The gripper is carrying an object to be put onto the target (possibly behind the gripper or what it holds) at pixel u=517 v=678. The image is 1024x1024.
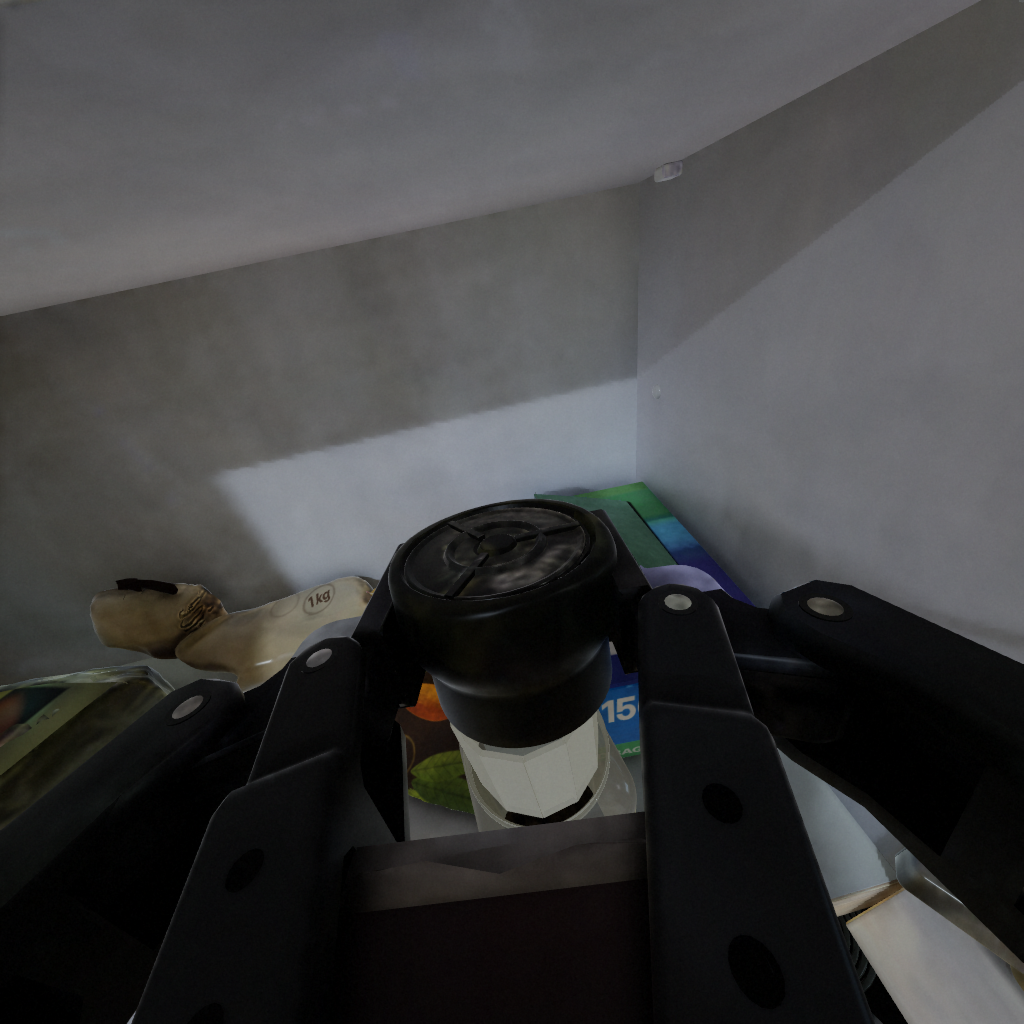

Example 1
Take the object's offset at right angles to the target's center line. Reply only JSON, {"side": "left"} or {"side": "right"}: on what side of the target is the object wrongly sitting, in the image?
{"side": "right"}
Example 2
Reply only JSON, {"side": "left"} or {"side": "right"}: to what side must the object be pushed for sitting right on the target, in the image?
{"side": "left"}
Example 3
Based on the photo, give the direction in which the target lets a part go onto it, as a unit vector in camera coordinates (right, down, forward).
[0.18, 0.82, 0.54]
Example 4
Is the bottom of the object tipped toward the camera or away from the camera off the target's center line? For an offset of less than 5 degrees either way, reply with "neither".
toward
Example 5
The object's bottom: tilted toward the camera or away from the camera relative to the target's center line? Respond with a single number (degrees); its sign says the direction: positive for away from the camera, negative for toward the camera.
-10
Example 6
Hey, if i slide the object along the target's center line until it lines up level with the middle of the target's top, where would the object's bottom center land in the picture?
(525, 675)
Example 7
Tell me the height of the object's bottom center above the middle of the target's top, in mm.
4 mm
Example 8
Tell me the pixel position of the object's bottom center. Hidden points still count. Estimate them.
(523, 666)
